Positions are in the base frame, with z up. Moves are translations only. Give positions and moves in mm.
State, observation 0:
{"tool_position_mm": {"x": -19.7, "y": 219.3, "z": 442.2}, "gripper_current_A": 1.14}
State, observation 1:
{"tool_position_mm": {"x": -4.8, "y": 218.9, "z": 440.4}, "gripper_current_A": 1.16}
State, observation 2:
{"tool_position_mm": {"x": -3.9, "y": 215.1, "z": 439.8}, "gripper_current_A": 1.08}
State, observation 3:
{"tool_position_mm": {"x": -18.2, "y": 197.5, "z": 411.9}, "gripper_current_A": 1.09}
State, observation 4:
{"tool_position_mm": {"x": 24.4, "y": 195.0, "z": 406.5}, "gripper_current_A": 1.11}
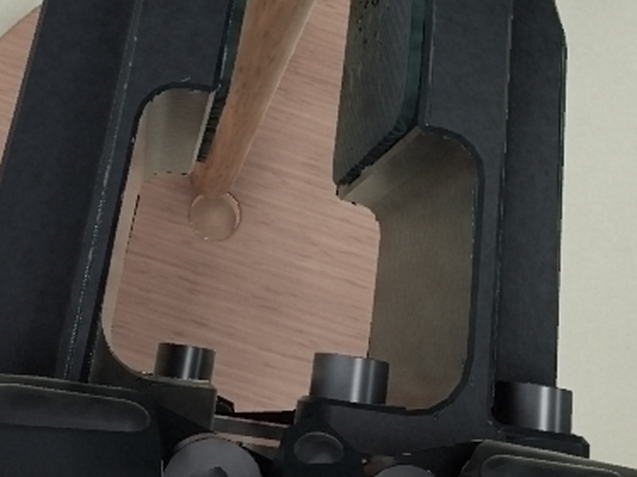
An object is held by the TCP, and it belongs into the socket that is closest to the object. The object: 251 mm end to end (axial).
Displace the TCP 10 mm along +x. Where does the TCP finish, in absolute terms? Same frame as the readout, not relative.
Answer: {"x": 34.4, "y": 195.0, "z": 406.5}
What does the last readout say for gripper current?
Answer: 1.11 A
